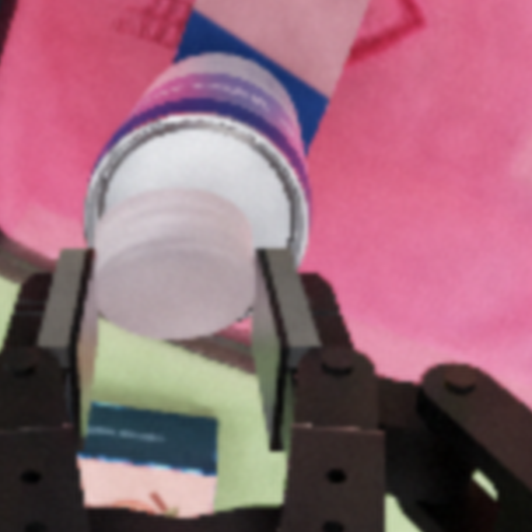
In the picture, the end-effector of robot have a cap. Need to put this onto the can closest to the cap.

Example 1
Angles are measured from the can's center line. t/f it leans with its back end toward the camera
false
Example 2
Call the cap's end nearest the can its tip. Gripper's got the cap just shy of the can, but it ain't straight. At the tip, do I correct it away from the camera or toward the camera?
Away
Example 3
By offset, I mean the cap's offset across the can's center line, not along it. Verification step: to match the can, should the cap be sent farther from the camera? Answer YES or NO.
YES
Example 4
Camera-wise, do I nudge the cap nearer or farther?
farther
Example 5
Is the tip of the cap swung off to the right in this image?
No.
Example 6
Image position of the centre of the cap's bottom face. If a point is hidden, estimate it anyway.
x=172, y=239
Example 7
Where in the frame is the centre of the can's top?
x=195, y=223
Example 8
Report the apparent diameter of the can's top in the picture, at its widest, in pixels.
190
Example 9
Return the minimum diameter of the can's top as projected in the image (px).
180
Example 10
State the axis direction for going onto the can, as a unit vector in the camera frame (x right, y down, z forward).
[0.17, -0.22, 0.96]
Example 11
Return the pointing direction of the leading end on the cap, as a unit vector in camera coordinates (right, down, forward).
[0.01, -0.70, 0.71]
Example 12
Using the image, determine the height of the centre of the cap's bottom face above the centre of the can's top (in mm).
17.9
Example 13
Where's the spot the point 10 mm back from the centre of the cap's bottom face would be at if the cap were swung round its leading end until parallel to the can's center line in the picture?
x=167, y=256
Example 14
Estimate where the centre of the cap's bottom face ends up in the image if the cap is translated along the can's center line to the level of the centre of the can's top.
x=180, y=213
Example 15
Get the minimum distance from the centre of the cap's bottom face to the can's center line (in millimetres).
4.0
